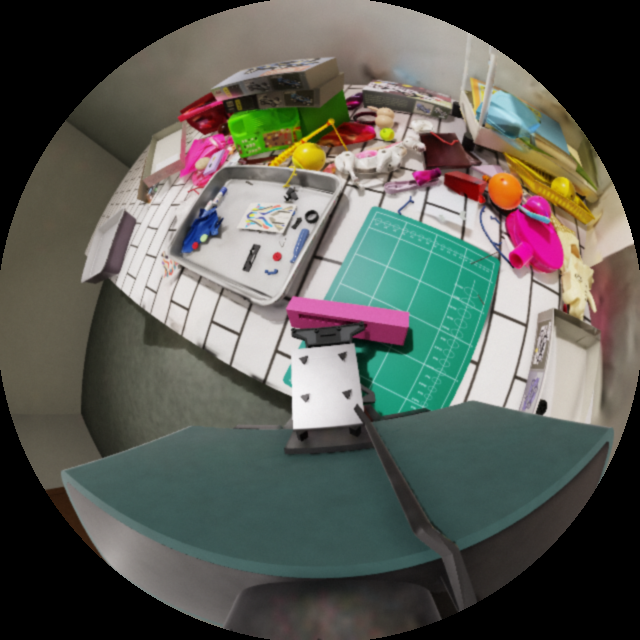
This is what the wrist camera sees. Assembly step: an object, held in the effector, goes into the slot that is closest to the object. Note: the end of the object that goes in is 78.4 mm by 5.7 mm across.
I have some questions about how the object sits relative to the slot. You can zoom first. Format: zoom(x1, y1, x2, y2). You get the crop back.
zoom(250, 230, 410, 390)
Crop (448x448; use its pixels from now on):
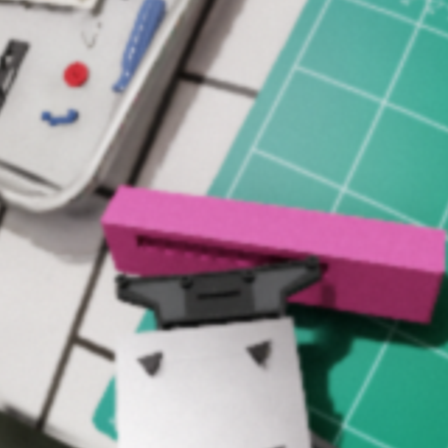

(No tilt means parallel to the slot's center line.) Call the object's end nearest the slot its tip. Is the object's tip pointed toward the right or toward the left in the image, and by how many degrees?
Toward the left, 18°

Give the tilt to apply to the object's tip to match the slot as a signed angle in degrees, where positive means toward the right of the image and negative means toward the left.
+18°

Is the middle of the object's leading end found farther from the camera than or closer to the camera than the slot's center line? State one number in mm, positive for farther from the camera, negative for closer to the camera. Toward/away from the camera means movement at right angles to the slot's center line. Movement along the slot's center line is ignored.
-9

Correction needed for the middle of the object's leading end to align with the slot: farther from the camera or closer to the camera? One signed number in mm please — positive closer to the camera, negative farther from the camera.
-9

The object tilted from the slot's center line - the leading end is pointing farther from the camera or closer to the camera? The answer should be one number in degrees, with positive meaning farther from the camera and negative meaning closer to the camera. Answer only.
5

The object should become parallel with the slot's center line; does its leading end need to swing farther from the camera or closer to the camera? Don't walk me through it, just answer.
Closer
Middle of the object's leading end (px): x=216, y=269
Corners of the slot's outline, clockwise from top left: x=134, y=234, x=328, y=263, x=327, y=278, x=138, y=249
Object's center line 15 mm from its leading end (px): x=219, y=300
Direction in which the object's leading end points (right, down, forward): [-0.04, -0.74, 0.67]
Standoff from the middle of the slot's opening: 16 mm
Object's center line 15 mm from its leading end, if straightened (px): x=205, y=299
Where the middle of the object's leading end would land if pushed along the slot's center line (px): x=227, y=239
